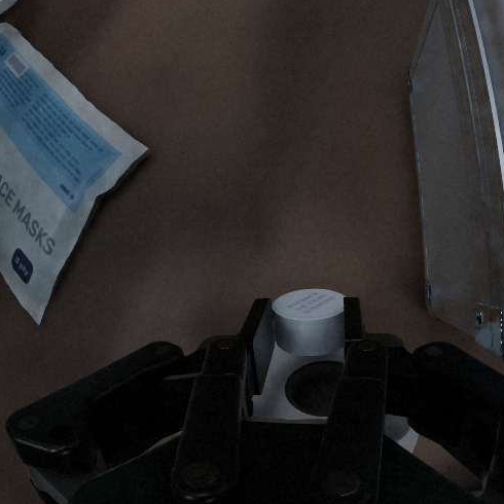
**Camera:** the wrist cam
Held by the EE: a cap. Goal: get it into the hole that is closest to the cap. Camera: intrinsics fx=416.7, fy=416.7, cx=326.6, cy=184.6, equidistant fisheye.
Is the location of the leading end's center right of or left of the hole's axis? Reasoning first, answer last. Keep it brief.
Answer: Leading end at [312, 337], hole at [325, 386]
Gap along the axis ≈ 29.5 mm
Pushed straight in, it lands at [316, 388]
Its miss has a component of 9.7 px left
Scale that way ≈ 2.27 px/mm
Offset = 9.7 / 2.27 = 4.3 mm
Answer: left
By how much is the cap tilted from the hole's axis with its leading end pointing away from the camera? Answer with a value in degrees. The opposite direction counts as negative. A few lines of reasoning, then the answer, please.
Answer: Leading end at [312, 337]
10 mm back along its center line: [311, 315]
If it were straight, that would be at [311, 317]
The difference has a component of 2.3 px away from the camera
At about 1.44 px/mm, that's 2.3 / 1.44 = 1.6 mm
Its back end leans asin(1.6 / 10) = 9° that way, so its leading end points toward the camera
Answer: -9
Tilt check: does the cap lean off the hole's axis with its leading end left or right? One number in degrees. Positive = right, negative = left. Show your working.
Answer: Leading end at [312, 337]
10 mm back along its center line: [311, 315]
If it were straight, that would be at [311, 317]
The difference has a component of 0.1 px left
At about 2.56 px/mm, that's 0.1 / 2.56 = 0.0 mm
Its back end leans asin(0.0 / 10) = 0° that way
Answer: 0
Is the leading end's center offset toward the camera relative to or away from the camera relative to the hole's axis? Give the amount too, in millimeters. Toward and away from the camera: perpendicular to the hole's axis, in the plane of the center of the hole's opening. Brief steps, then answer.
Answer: Leading end at [312, 337], hole at [325, 386]
Gap along the axis ≈ 29.5 mm
Pushed straight in, it lands at [316, 388]
Its miss has a component of 0.9 px toward the camera
Scale that way ≈ 1.54 px/mm
Offset = 0.9 / 1.54 = 0.6 mm
Answer: toward, 0.6 mm
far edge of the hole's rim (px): [324, 363]
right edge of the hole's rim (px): [362, 384]
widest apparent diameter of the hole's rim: 74 px
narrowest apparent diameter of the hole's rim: 50 px
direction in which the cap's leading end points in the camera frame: [0.05, 0.99, 0.13]
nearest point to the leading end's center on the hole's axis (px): [323, 335]
